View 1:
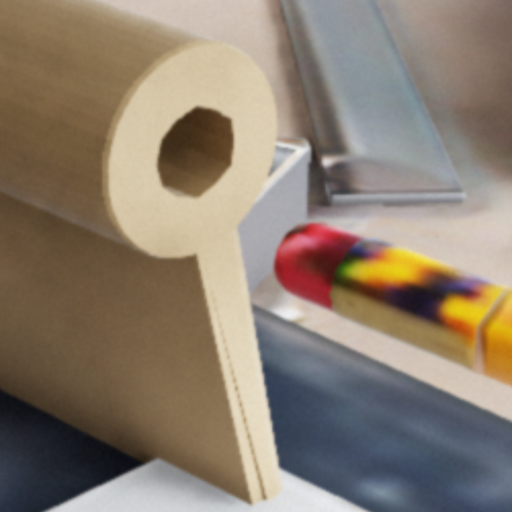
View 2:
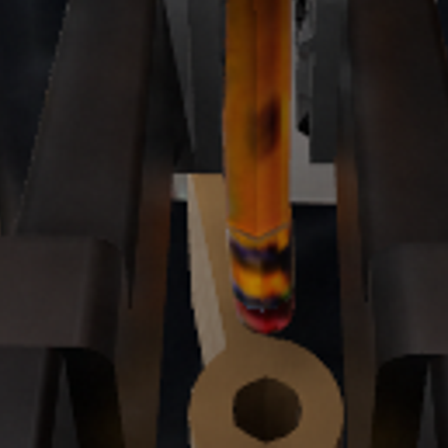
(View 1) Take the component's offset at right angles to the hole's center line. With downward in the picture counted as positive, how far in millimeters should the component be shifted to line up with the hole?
-5 mm
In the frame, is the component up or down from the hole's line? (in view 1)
It's down from the line in the frame.
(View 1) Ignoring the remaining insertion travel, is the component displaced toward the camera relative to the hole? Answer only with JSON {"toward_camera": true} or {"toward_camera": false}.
{"toward_camera": false}
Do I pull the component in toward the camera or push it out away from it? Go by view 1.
Pull it in toward the camera, 4 mm.
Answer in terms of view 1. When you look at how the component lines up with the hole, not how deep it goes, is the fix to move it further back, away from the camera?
No
